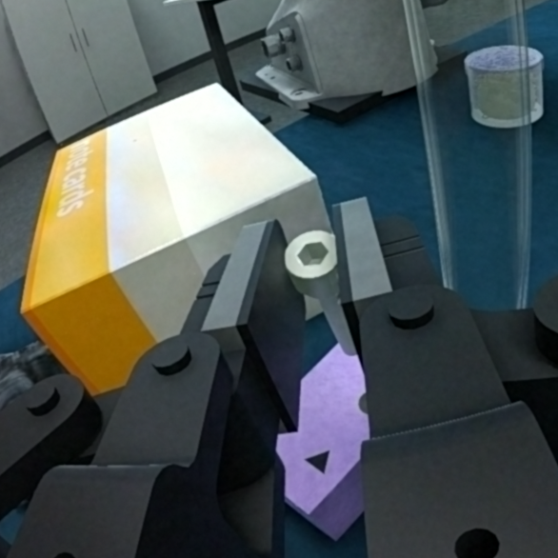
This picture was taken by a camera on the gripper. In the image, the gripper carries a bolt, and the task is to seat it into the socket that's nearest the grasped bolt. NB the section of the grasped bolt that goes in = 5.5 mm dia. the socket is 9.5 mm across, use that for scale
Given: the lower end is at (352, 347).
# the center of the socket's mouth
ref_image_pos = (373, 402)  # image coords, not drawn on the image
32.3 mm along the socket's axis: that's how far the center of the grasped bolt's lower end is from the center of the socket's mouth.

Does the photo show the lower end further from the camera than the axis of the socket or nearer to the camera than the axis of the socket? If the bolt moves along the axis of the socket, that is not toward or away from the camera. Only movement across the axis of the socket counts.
nearer
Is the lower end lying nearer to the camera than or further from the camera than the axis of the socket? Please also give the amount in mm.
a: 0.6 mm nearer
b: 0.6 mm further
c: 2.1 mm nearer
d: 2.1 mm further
c
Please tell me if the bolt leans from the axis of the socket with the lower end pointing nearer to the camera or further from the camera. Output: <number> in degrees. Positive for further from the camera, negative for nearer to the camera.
12
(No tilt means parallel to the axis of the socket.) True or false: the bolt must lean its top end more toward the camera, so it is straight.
False
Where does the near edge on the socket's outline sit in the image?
(377, 414)
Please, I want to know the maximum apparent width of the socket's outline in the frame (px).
30 px
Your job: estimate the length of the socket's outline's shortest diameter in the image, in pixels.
25 px
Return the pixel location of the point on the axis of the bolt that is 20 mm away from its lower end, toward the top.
(336, 310)
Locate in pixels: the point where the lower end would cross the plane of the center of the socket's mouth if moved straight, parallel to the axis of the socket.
(374, 407)
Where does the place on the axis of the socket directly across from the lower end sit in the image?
(351, 341)
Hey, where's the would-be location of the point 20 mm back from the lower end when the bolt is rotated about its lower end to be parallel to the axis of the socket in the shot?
(335, 296)
